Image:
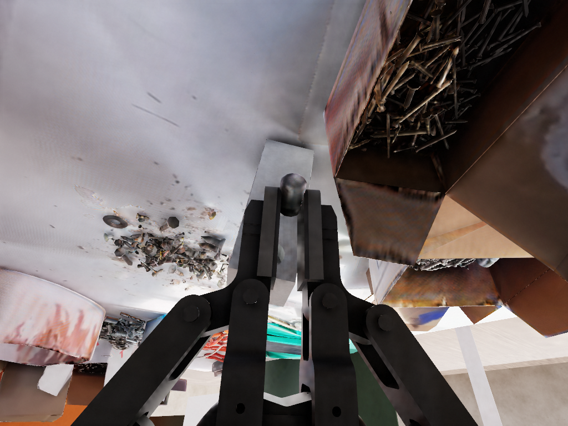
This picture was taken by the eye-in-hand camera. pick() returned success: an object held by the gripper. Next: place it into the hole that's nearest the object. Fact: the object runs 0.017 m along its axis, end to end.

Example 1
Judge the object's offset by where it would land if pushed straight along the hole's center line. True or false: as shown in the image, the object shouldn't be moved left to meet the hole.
False
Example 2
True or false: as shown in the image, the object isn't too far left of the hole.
True
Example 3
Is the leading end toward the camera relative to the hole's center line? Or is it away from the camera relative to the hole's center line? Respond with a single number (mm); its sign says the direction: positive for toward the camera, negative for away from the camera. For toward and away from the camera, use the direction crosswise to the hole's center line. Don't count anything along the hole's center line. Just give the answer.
-9.8
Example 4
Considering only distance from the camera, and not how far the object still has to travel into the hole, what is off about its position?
It is too far from the camera
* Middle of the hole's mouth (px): (271, 253)
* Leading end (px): (289, 207)
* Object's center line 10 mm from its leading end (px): (292, 192)
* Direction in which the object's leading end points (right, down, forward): [-0.08, 0.58, 0.81]
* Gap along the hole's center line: 25.1 mm
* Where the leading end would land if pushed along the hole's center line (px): (280, 237)
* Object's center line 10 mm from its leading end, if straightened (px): (294, 192)
